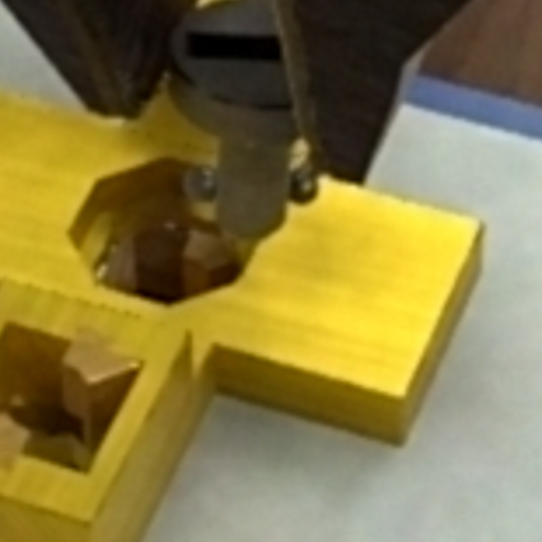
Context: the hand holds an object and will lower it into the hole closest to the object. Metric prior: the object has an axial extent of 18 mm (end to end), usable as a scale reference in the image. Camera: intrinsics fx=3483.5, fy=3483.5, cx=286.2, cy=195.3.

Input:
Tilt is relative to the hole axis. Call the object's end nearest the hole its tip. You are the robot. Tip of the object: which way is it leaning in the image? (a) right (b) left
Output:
b
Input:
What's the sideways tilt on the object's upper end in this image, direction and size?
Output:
Right, 4.2°
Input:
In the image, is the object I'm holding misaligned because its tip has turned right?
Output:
No
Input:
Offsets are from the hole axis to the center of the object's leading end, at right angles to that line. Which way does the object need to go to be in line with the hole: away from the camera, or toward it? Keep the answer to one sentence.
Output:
It needs to go away from the camera.
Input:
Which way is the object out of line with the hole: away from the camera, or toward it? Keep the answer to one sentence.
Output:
It is out of line toward the camera.
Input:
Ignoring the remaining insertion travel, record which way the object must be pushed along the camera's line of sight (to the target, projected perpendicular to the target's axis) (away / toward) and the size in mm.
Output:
Away, 3.0 mm
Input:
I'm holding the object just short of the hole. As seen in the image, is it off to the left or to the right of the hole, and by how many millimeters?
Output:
To the right, 6.7 mm
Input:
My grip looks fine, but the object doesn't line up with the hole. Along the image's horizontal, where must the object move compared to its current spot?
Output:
To the left of it.
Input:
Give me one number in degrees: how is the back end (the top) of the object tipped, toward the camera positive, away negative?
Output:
-7.5°
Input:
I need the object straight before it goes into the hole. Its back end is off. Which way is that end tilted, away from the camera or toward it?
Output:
Away from the camera.
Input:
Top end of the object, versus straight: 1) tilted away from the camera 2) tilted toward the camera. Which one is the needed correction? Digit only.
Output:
2
